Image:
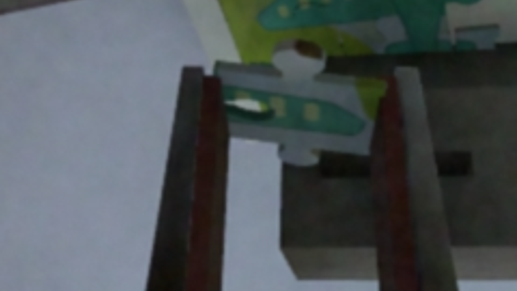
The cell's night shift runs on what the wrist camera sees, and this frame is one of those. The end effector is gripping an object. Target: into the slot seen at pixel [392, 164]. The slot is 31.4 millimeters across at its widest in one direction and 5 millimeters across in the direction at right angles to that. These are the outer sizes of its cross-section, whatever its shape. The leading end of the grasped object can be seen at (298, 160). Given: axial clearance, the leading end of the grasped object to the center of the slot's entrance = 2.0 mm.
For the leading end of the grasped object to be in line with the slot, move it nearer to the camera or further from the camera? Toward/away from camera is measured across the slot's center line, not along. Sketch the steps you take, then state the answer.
Leading end at (298, 160), slot at (392, 164)
Gap along the axis ≈ 2.0 mm
Pushed straight in, it lands at (299, 164)
Its miss has a component of 19.1 px further from the camera
Scale that way ≈ 4.8 px/mm
Offset = 19.1 / 4.8 = 4.0 mm
Answer: nearer

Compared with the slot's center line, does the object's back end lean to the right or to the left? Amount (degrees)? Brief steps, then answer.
Leading end at (298, 160)
30 mm back along its center line: (298, 98)
If it were straight, that would be at (276, 100)
The difference has a component of 21.8 px to the right
At about 5.77 px/mm, that's 21.8 / 5.77 = 3.8 mm
Its back end leans asin(3.8 / 30) = 7° that way, so its leading end points to the left
Answer: right, 7°

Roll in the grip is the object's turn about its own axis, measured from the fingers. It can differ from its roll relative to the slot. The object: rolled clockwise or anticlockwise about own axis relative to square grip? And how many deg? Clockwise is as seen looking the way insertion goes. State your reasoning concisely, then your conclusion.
Across its leading end, its midline runs from (282, 158) to (314, 162)
Square in the fingers, that would run from (282, 160) to (314, 160)
So it's rolled about 7° clockwise
Answer: clockwise, 7°

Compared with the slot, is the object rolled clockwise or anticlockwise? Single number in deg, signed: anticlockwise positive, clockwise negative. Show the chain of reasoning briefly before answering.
Across its leading end, its midline runs from (282, 158) to (314, 162)
Matched to the slot, that would run from (282, 160) to (314, 161)
So it's rolled about 6° clockwise
Answer: -6
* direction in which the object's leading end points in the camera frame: [0.04, 0.58, 0.81]
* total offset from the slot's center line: 19.0 mm
